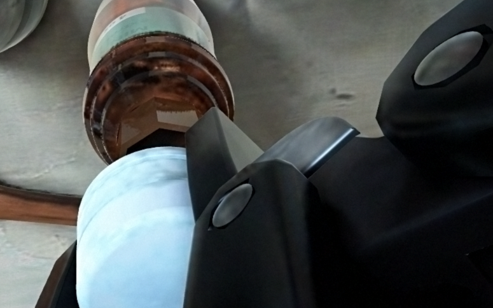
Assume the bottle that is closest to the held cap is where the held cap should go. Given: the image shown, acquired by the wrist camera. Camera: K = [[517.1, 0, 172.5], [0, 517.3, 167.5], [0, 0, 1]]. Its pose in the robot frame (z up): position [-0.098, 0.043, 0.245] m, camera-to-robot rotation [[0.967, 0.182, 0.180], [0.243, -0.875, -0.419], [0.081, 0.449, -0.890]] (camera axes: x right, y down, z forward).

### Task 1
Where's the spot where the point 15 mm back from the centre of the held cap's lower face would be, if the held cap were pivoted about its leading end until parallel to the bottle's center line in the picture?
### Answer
(169, 273)
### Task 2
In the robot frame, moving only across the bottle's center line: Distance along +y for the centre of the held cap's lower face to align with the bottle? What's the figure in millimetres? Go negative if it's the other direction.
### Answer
-2
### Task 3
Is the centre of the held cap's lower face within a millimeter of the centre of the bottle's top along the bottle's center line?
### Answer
no
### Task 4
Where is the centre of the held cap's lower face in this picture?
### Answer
(163, 220)
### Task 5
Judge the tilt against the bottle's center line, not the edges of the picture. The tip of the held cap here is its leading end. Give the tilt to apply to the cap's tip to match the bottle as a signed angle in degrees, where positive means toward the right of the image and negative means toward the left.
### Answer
+2.2°
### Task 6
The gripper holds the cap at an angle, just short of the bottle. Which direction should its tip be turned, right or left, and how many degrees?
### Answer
Right, 2.2 degrees
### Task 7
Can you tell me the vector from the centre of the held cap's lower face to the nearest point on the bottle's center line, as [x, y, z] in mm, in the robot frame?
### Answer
[3.4, -2.3, 0.0]
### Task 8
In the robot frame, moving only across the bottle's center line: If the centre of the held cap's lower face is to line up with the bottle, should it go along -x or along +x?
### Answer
+x
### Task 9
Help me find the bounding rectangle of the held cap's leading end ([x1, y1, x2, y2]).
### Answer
[77, 143, 244, 285]
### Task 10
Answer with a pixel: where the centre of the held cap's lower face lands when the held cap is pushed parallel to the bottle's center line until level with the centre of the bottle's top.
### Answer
(156, 160)
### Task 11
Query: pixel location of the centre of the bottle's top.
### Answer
(168, 172)
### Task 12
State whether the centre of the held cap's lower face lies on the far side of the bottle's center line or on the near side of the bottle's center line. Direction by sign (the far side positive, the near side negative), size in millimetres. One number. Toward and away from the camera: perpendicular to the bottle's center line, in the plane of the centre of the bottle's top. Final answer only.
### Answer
-3
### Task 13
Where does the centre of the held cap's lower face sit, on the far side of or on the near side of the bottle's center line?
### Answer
near side
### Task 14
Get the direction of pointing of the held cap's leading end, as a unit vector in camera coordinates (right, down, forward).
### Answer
[-0.12, -0.46, 0.88]
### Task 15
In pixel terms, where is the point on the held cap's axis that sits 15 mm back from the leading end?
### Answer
(173, 274)
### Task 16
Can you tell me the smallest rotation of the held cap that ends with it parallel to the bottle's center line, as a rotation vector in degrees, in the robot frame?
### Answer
[0, -2, 0]
